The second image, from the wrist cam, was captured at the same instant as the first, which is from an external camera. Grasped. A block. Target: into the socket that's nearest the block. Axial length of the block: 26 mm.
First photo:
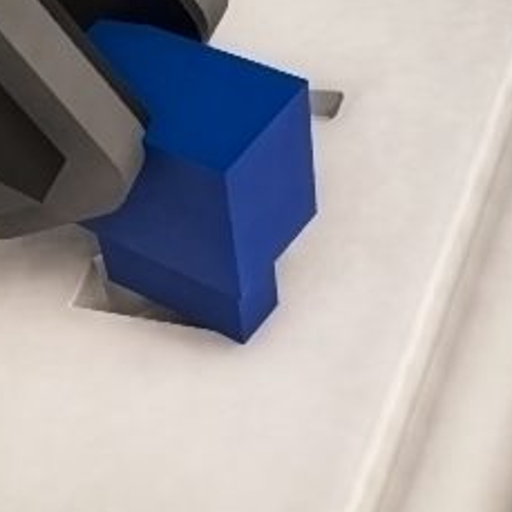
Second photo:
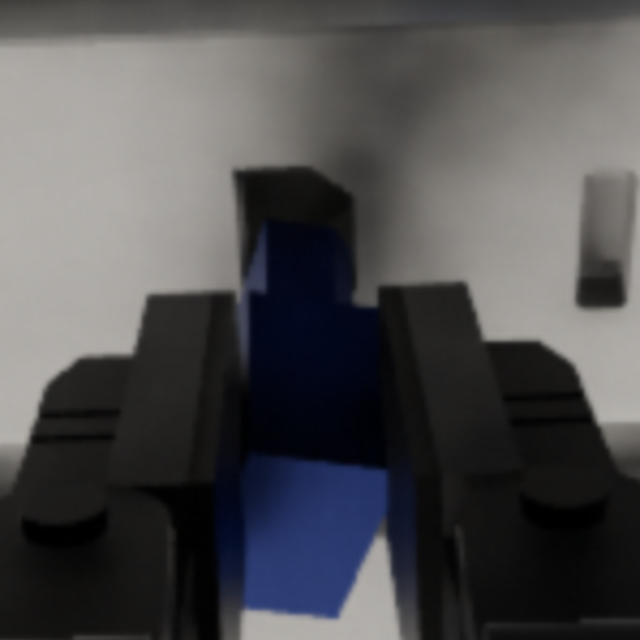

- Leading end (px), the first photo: [196, 284]
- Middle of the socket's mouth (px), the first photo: [168, 281]
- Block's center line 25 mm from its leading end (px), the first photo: [164, 97]
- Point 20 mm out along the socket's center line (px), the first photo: [124, 138]
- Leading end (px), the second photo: [289, 286]
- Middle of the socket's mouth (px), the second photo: [296, 246]
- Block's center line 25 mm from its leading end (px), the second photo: [295, 527]
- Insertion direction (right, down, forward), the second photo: [-0.01, -0.61, 0.79]
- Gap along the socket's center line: 1.2 mm
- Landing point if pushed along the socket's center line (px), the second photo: [289, 276]
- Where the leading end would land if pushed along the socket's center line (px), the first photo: [199, 292]
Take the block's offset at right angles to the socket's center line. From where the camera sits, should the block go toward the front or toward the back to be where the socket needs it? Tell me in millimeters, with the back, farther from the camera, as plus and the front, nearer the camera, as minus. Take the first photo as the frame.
+2.6 mm
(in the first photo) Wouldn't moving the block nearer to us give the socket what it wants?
No
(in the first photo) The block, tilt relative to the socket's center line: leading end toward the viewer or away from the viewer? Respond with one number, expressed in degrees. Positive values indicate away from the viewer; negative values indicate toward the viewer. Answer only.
2
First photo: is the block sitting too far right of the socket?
yes
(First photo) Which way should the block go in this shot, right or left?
It should go left.
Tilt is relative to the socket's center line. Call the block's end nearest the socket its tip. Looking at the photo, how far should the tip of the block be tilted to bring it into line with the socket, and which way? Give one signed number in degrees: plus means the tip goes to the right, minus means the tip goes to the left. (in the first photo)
4°
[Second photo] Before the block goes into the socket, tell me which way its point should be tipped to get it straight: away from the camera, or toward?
Away
